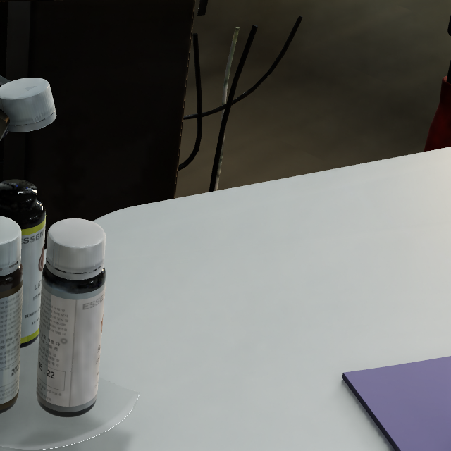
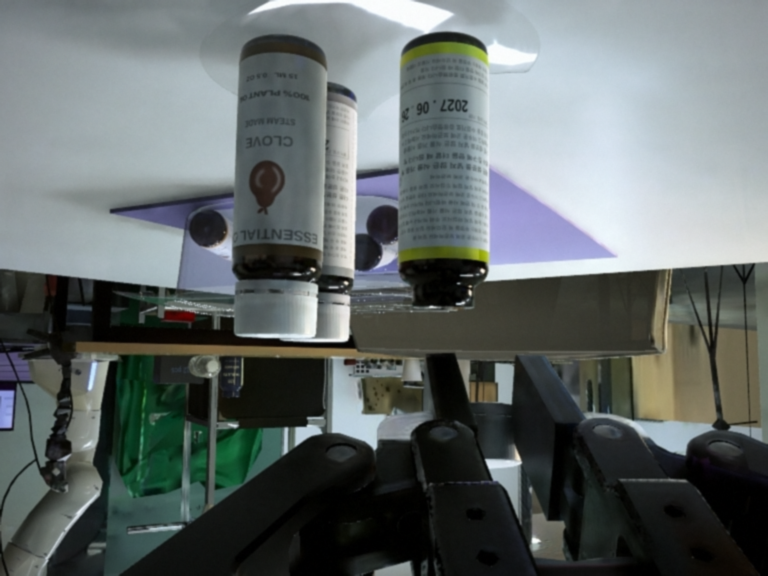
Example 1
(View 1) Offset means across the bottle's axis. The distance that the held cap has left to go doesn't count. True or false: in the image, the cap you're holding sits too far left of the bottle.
False

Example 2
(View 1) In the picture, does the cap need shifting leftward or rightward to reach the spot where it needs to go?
It needs shifting leftward.

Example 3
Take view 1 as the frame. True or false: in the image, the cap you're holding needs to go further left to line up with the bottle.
True

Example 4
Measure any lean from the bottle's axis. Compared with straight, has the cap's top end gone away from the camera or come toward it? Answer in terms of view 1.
Away

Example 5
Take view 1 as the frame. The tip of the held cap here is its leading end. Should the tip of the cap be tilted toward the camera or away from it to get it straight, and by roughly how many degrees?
Away from the camera, 4°

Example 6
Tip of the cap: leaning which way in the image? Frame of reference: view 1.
Right

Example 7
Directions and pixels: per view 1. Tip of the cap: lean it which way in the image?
Left

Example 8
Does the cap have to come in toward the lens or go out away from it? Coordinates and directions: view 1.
in

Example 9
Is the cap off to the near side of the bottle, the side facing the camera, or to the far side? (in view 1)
far

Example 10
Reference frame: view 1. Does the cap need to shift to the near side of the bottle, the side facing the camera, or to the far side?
near
